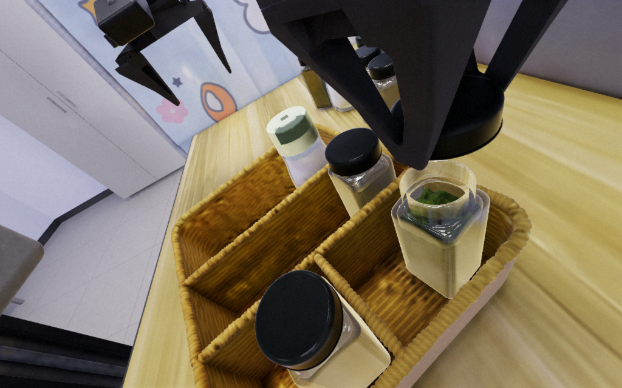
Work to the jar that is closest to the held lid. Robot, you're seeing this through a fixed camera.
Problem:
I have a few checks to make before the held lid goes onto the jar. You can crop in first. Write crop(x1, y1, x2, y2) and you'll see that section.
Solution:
crop(400, 80, 560, 240)
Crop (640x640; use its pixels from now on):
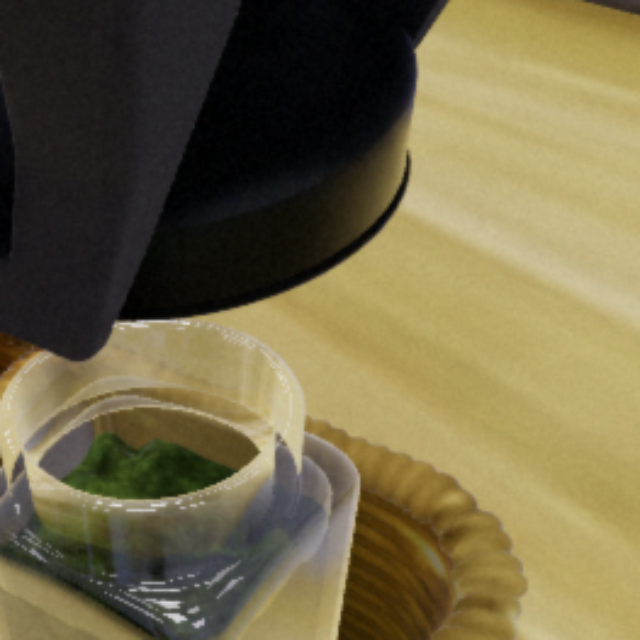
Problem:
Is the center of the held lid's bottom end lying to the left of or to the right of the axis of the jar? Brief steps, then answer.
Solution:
Bottom at (166, 192), jar at (138, 405)
Gap along the axis ≈ 32.5 mm
Pushed straight on, it lands at (176, 387)
Its miss has a component of 38.5 px to the right
Scale that way ≈ 8.31 px/mm
Offset = 38.5 / 8.31 = 4.6 mm
Answer: right
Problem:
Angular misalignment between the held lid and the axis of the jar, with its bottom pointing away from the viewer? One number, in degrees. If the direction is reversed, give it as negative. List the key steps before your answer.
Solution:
If it were straight, the held lid would be seen about 54° from end-on
It's seen about 54° from end-on
Its back end leans 54 - 54 = 0°
Answer: 0
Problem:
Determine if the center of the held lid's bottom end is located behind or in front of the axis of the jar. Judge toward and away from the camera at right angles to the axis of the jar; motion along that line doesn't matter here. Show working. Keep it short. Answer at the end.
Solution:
Bottom at (166, 192), jar at (138, 405)
Gap along the axis ≈ 32.5 mm
Pushed straight on, it lands at (176, 387)
Its miss has a component of 15.5 px away from the viewer
Scale that way ≈ 5.31 px/mm
Offset = 15.5 / 5.31 = 2.9 mm
Answer: behind
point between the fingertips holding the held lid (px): (176, 223)
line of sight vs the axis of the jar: 43°
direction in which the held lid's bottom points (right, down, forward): [0.40, 0.64, 0.65]
